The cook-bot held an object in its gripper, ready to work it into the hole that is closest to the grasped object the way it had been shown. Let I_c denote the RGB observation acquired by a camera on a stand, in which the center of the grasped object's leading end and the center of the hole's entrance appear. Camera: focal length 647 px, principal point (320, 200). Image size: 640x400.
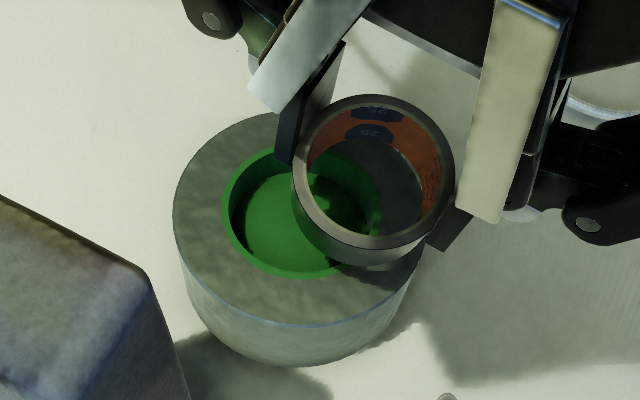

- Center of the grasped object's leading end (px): (363, 194)
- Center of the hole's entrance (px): (301, 206)
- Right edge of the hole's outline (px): (373, 218)
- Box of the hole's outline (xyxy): [228, 148, 374, 271]
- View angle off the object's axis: 18 deg
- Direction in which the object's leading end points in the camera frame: [-0.06, 0.28, 0.96]

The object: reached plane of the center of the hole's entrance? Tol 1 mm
No
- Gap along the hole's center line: 21.0 mm
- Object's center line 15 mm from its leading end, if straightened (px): (369, 167)
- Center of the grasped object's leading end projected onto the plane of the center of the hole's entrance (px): (355, 228)

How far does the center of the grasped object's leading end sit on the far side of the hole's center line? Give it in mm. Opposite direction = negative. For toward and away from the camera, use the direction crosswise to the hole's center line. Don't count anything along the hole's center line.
-5.0

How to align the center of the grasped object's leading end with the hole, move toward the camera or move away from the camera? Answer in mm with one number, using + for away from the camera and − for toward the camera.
5.0

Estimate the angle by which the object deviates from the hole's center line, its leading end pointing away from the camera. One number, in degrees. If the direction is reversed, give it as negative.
17

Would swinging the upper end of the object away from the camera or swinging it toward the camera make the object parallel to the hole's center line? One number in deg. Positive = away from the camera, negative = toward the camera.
17

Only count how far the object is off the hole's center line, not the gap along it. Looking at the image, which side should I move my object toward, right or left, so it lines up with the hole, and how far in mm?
Left, 19.4 mm
